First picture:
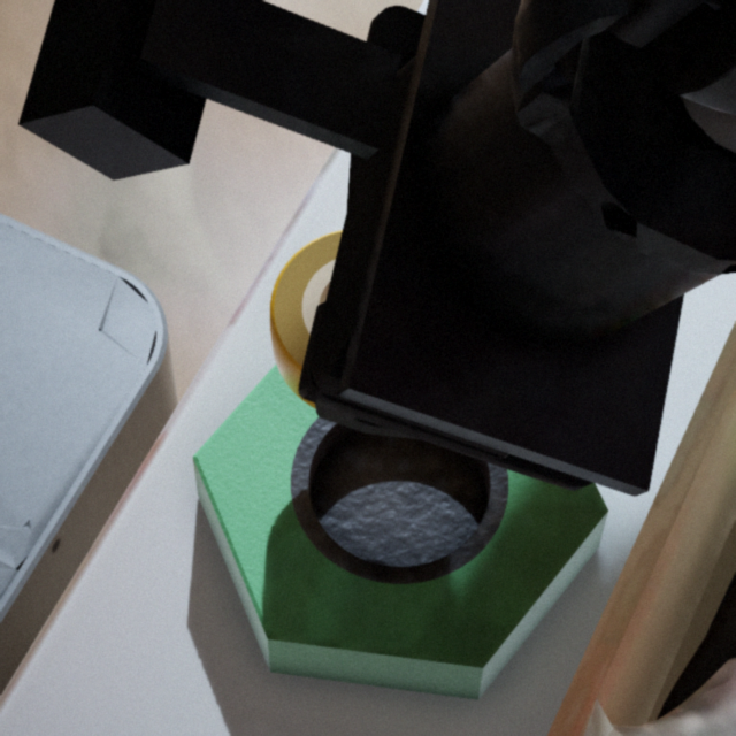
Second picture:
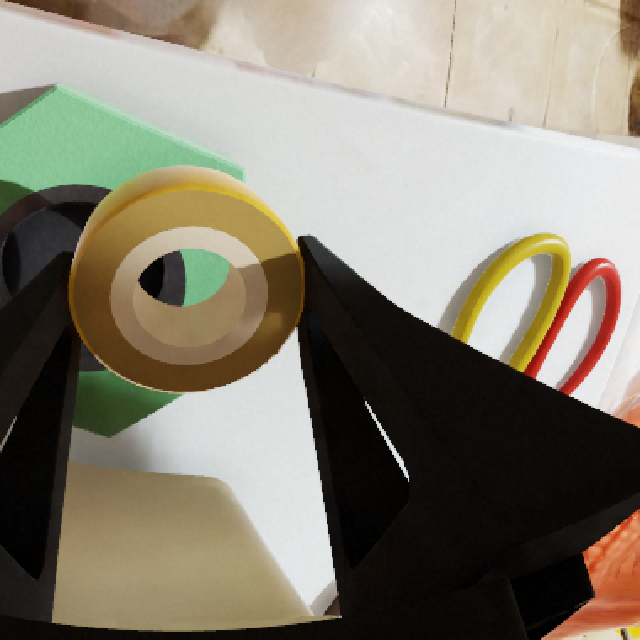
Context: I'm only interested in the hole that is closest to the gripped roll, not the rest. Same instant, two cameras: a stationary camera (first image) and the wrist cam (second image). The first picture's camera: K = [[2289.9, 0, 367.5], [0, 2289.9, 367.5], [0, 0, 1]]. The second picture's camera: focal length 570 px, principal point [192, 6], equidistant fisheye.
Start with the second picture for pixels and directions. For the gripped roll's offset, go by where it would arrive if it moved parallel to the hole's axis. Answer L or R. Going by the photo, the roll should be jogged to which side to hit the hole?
L
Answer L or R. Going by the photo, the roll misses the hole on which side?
R
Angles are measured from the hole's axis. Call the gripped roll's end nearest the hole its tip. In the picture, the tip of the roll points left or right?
right
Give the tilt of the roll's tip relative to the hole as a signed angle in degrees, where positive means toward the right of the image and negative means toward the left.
+3°
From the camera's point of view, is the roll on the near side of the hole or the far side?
The near side.
